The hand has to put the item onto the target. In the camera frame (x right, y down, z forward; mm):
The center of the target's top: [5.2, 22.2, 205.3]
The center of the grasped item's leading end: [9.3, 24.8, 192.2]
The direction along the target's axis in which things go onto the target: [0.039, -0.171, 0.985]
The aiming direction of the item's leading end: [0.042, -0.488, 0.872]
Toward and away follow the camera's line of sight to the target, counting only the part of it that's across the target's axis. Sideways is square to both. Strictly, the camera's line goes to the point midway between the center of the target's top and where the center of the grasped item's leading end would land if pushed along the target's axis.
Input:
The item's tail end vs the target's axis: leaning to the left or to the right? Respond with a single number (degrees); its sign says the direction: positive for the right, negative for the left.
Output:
0

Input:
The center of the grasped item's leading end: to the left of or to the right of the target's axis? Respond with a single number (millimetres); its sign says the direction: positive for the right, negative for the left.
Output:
+4.6

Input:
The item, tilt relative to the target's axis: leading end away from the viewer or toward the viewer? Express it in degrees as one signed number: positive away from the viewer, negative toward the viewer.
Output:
-19
